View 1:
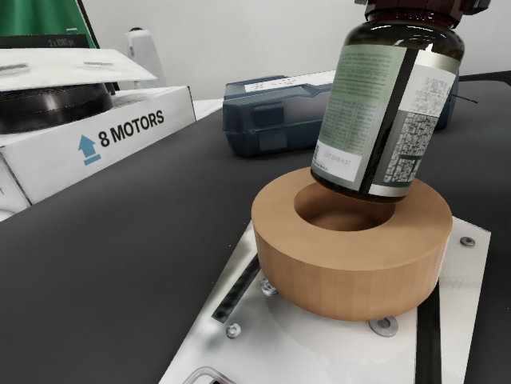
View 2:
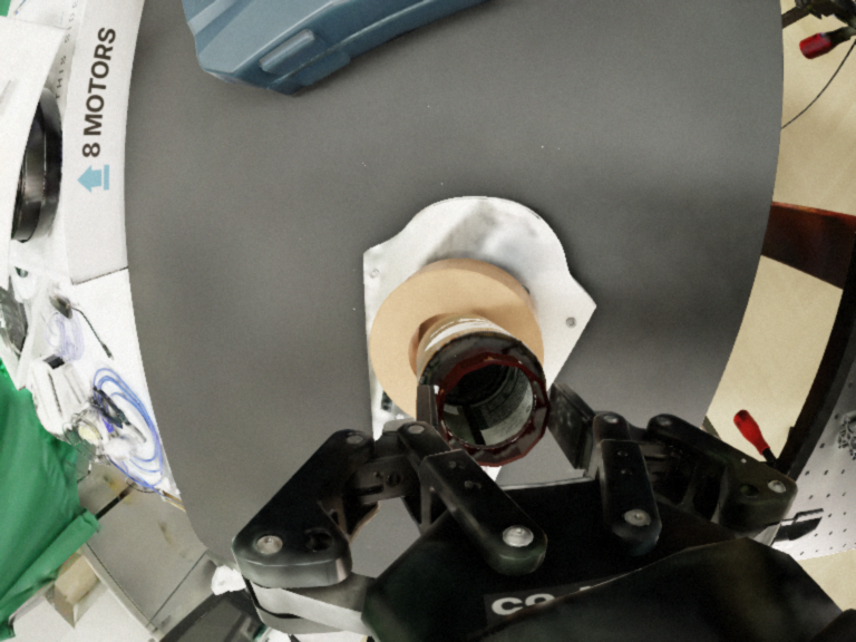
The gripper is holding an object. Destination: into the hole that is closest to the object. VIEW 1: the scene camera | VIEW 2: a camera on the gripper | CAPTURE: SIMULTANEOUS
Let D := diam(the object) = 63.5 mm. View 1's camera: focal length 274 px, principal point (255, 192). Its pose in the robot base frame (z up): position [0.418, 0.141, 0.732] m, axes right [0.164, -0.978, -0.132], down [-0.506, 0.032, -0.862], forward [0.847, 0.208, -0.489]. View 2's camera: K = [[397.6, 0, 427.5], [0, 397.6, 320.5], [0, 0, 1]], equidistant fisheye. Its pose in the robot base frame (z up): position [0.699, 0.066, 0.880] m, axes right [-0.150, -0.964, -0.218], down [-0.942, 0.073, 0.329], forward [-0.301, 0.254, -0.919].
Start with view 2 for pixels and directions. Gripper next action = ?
Swing the object's rear end 10.0° to the left and 16.7° away from the viewer, pivoting on its leading end. Move the object 6 mm to the left and 6 mm away from the viewer. Then guide it straight in.
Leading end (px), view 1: (354, 186)
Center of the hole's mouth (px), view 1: (341, 201)
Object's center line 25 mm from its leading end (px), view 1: (365, 150)
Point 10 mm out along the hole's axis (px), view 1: (342, 188)
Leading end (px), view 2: (462, 358)
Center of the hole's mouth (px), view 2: (453, 357)
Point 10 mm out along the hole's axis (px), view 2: (451, 363)
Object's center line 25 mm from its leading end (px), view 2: (467, 366)
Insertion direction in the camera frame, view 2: [0.22, -0.33, 0.92]
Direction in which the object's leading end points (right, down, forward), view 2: [-0.03, -0.12, 0.99]
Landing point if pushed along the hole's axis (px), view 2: (464, 352)
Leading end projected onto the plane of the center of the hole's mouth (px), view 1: (353, 198)

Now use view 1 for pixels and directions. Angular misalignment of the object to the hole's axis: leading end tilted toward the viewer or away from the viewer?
Toward

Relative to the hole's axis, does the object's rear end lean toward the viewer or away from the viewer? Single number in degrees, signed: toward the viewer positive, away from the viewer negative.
-13.0

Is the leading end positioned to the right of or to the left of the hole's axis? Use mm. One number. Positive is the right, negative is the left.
+8

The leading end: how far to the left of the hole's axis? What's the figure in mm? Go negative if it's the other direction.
-8
